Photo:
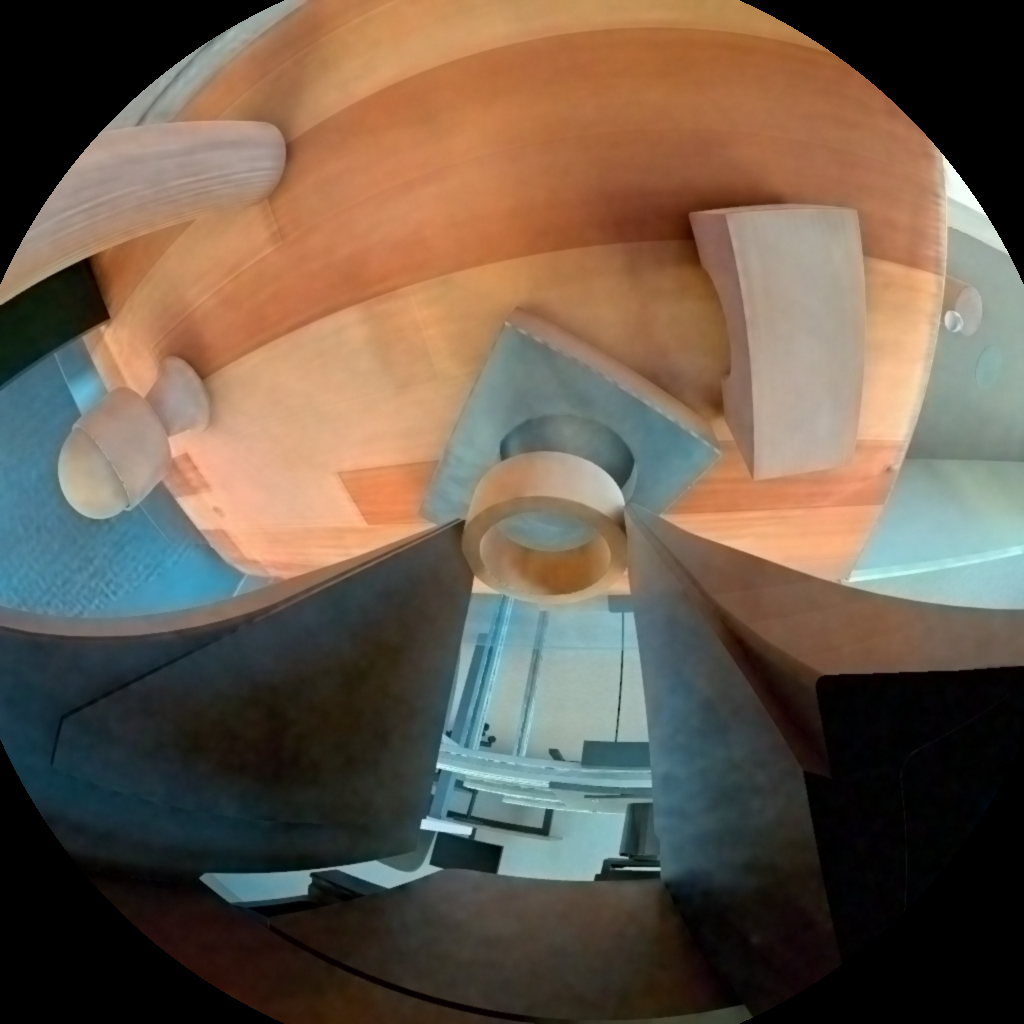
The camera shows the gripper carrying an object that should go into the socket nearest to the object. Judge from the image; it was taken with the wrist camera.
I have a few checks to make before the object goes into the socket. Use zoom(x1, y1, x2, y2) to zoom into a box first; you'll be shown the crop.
zoom(420, 350, 690, 620)
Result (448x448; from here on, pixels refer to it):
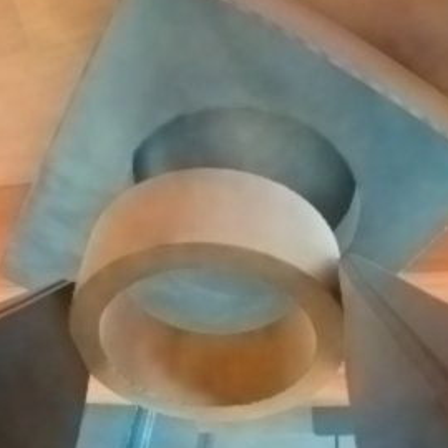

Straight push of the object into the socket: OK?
Not yet. Tilt the object's rear end 4° left, pivoting on its leading end. Shift the object 2.6 mm right and 2.3 mm towards the camera. Then push it straight in.
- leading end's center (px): [213, 271]
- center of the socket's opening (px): [238, 210]
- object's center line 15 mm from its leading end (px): [206, 346]
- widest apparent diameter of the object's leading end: 253 px
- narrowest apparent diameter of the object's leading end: 181 px
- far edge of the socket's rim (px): [224, 293]
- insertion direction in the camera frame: [0.19, -0.68, 0.71]
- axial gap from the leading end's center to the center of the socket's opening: 13.2 mm
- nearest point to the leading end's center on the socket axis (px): [231, 263]
